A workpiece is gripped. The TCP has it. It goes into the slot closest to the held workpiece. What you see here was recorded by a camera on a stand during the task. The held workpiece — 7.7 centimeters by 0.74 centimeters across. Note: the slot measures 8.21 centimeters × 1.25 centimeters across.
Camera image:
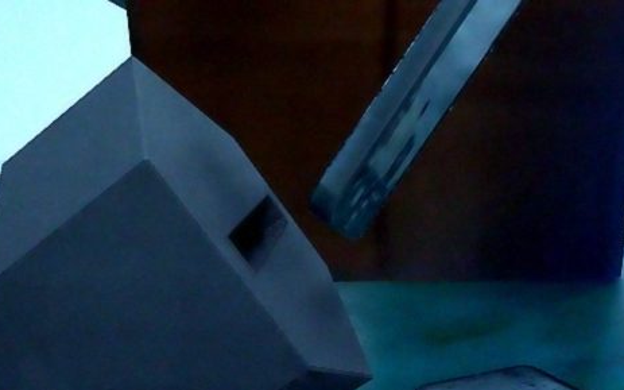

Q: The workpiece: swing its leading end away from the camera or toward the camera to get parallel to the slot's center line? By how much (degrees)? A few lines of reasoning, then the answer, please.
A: If it were straight, the workpiece would be seen about 83° from end-on
It's seen about 90° from end-on
Its rear end leans 90 - 83 = 7° away from the camera, so its leading end points toward the camera
Answer: 7° away
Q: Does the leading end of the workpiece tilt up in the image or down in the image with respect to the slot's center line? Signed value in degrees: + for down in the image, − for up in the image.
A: 20
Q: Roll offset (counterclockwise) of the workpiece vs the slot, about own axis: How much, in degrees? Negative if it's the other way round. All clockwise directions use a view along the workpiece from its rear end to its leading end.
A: -16
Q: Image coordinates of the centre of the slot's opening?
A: (263, 227)
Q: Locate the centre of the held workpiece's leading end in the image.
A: (334, 229)
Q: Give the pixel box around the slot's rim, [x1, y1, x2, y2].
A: [227, 195, 287, 274]
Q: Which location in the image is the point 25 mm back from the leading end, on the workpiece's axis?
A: (379, 162)
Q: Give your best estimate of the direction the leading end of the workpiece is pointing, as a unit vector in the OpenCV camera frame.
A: [-0.57, 0.81, 0.12]
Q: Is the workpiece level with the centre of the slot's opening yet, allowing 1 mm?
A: no
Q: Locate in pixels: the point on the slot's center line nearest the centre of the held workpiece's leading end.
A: (310, 193)
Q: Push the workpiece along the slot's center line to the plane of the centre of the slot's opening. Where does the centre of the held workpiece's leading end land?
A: (286, 262)
